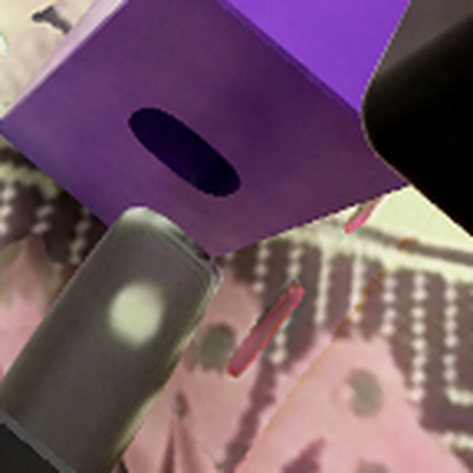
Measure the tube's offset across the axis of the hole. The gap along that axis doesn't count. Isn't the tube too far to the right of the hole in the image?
Yes
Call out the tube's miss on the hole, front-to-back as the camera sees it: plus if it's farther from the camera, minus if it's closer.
+3.3 mm
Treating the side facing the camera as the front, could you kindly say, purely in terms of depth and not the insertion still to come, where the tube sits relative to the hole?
Behind it
